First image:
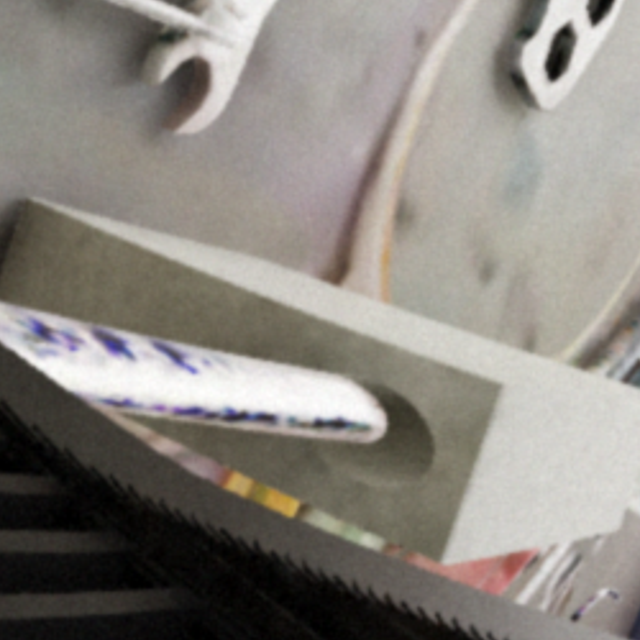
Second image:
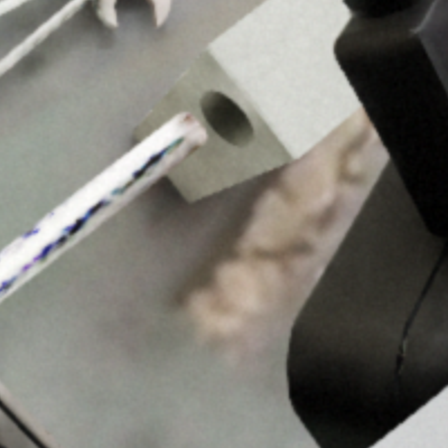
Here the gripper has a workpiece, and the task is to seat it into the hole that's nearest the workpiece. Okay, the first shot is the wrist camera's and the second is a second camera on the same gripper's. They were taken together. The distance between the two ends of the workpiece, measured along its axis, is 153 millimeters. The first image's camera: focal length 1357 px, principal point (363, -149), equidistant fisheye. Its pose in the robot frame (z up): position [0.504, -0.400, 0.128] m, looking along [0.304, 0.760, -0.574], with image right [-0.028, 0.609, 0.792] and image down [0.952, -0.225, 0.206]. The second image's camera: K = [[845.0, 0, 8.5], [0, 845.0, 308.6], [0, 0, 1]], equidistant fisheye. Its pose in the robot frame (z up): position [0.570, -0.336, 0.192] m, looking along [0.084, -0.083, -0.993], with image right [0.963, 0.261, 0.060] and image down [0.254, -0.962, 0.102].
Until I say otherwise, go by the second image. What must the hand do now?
Tilt the workpiece's rear end 6 degrees to the near side, pivoting on its leading end. Move the workpiece 2.3 mm toward the bottom of the picture. Then guide it straight in.

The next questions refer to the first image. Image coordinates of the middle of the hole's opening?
(364, 430)

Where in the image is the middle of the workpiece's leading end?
(343, 407)

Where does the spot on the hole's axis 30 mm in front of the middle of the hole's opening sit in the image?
(208, 422)

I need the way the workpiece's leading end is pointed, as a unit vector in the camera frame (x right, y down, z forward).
[0.55, 0.41, 0.73]

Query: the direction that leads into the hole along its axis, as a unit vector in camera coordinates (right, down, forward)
[0.48, 0.38, 0.79]

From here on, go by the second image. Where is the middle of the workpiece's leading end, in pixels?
(195, 126)

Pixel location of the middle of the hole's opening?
(226, 119)

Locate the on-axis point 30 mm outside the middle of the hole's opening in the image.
(83, 233)

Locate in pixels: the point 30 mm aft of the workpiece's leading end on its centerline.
(48, 239)

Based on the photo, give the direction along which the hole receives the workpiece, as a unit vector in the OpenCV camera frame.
[0.78, -0.63, -0.02]

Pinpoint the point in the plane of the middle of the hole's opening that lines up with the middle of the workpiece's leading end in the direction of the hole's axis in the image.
(216, 109)

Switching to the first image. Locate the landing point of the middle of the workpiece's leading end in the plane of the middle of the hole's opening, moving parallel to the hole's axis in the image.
(364, 409)

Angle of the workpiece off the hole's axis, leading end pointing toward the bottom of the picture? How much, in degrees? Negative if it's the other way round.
3

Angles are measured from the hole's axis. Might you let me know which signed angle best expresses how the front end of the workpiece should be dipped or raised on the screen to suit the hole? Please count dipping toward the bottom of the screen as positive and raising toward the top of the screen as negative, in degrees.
-3°
